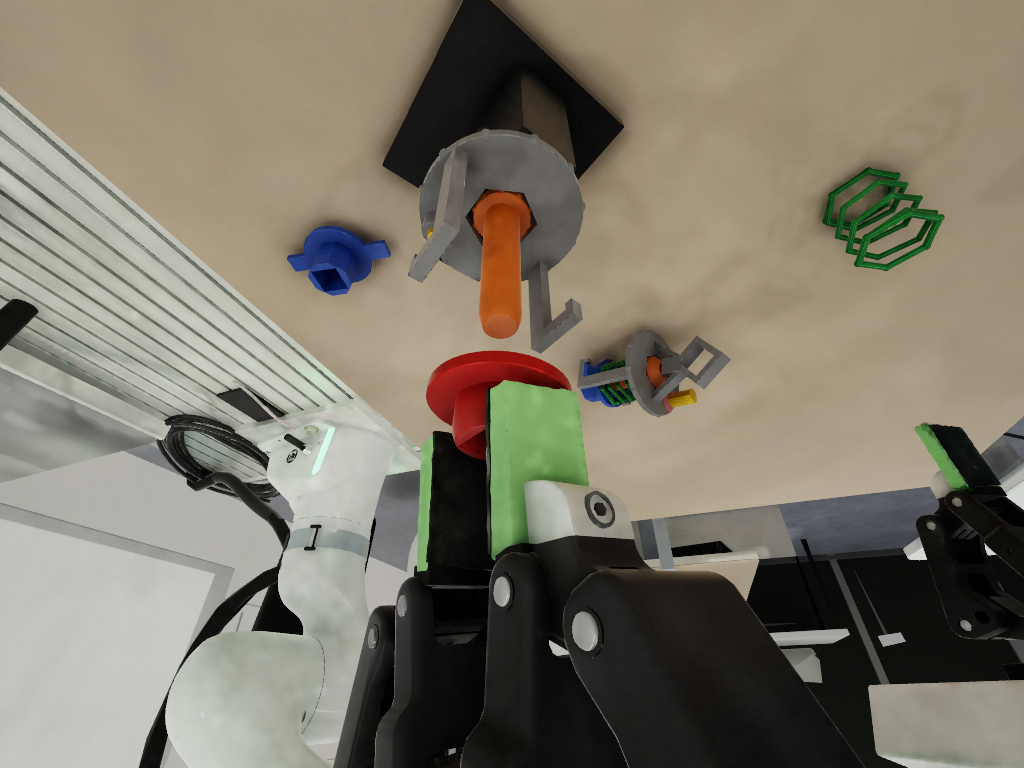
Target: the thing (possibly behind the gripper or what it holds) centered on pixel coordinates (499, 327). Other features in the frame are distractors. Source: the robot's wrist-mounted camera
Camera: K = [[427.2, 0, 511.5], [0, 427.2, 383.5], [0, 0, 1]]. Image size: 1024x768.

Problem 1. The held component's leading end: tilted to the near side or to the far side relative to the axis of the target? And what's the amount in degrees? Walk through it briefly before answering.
If it were straight, the held component would be seen about 55° from end-on
It's seen about 58° from end-on
Its rear end leans 58 - 55 = 3° to the far side, so its leading end points to the near side
=> Near side, 3°

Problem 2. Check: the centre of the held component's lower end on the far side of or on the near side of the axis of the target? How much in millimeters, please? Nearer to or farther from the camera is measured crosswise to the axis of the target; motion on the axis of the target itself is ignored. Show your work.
Leading end at x=499, y=393, target at x=499, y=327
Gap along the axis ≈ 25.1 mm
Pushed straight on, it lands at x=500, y=327
Its miss has a component of 0.5 px to the far side
Scale that way ≈ 2.22 px/mm
Offset = 0.5 / 2.22 = 0.2 mm
=> Far side, 0.2 mm

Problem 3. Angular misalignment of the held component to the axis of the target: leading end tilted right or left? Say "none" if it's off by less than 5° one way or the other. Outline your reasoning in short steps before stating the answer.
Leading end at x=499, y=393
10 mm back along its center line: x=497, y=424
If it were straight, that would be at x=499, y=424
The difference has a component of 1.6 px left
At about 3.75 px/mm, that's 1.6 / 3.75 = 0.4 mm
Its rear end leans asin(0.4 / 10) = 2° that way, so its leading end points right
=> none
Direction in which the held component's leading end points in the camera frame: [0.04, -0.83, 0.55]
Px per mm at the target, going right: 3.2
